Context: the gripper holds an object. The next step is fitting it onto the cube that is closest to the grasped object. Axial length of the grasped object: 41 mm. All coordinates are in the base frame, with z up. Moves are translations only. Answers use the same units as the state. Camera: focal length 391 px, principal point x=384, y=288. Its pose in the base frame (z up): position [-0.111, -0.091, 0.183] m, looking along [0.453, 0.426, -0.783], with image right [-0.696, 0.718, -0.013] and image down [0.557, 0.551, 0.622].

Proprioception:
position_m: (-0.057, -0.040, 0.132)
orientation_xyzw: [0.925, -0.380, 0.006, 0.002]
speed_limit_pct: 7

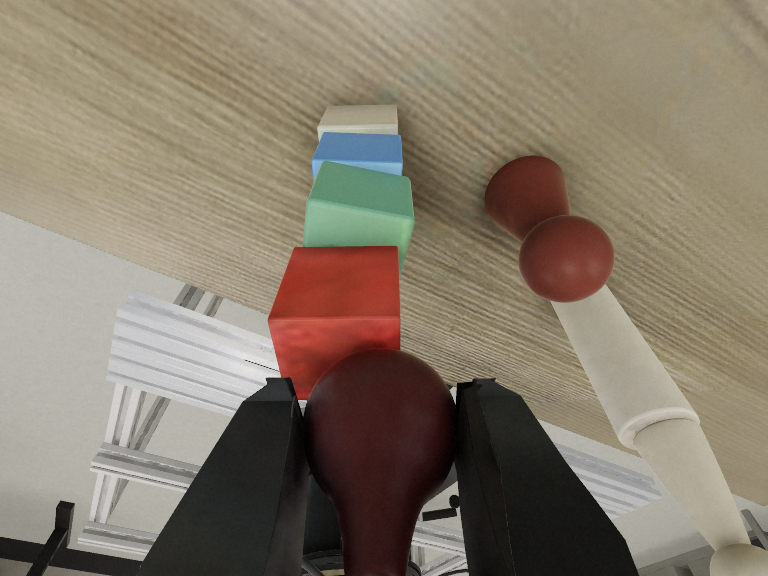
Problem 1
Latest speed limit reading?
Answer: 7%

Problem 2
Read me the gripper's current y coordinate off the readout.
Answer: -0.040

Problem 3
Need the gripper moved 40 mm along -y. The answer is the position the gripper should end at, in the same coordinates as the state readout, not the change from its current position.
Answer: (-0.057, -0.080, 0.132)
